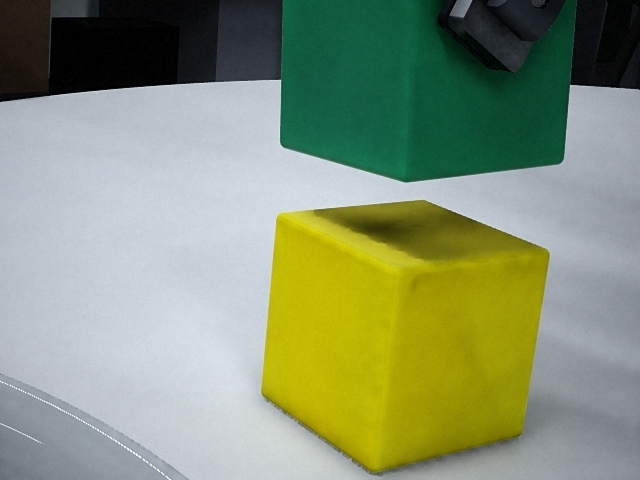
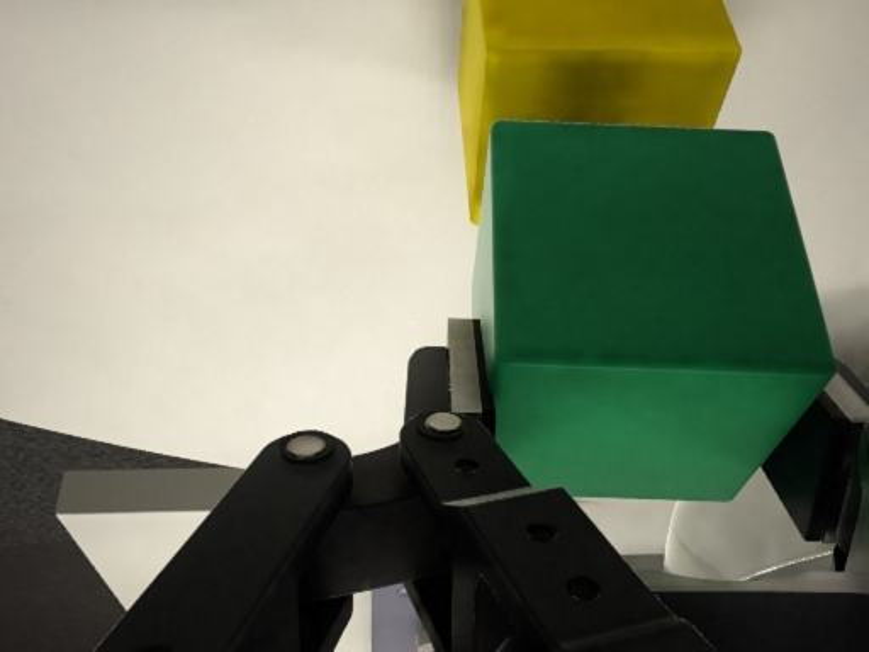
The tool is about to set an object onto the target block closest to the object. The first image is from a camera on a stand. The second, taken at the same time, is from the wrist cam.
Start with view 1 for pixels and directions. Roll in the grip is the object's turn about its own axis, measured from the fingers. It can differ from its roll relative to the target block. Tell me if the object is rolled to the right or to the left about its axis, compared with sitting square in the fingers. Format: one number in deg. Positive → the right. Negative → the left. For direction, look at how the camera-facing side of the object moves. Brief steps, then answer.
Across its leading end, its midline runs from [336, 165] to [494, 149]
Square in the fingers, that would run from [337, 165] to [492, 148]
So it's rolled about 1° to the left
=> -1
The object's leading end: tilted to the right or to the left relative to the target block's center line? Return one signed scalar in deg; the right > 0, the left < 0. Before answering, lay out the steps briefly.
Leading end at [419, 156]
30 mm back along its center line: [425, 31]
If it were straight, that would be at [434, 32]
The difference has a component of 8.8 px to the left
At about 4.26 px/mm, that's 8.8 / 4.26 = 2.1 mm
Its rear end leans asin(2.1 / 30) = 4° that way, so its leading end points to the right
=> 4
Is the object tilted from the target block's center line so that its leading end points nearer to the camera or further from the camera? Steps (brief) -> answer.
Leading end at [419, 156]
30 mm back along its center line: [425, 31]
If it were straight, that would be at [434, 32]
The difference has a component of 0.4 px further from the camera
At about 0.46 px/mm, that's 0.4 / 0.46 = 0.9 mm
Its rear end leans asin(0.9 / 30) = 2° that way, so its leading end points nearer to the camera
=> Nearer
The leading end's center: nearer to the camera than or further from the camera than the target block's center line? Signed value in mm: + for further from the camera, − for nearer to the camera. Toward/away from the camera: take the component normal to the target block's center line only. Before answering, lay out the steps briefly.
View 1: leading end at [419, 156], target block at [411, 229]
View 2: leading end at [606, 214], target block at [594, 148]
Let g be the gap along the axis, d the offset away from view 1's camera, and s the offset to the right in view 1
s ≈ -0.4 mm
In view 1 it looks 17.7 mm out along the axis: 0.96 g + 0.26 d = 17.7
In view 2 it looks 13.0 mm out along the axis: 0.71 g - 0.62 d - 0.35 s = 13.0
Solving: g = 18.4 mm, d = 0.3 mm
=> 0.3
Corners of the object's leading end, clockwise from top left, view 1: [276, 148], [430, 134], [566, 165], [404, 185]
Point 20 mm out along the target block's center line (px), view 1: [421, 150]
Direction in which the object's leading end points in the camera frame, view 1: [-0.03, 0.97, 0.25]
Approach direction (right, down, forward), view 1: [-0.10, 0.96, 0.28]
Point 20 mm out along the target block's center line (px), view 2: [609, 220]
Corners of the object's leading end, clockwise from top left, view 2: [491, 114], [776, 126], [696, 293], [471, 284]
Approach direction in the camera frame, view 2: [-0.05, -0.81, 0.58]
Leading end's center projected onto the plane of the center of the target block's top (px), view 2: [592, 149]
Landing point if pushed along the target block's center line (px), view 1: [410, 229]
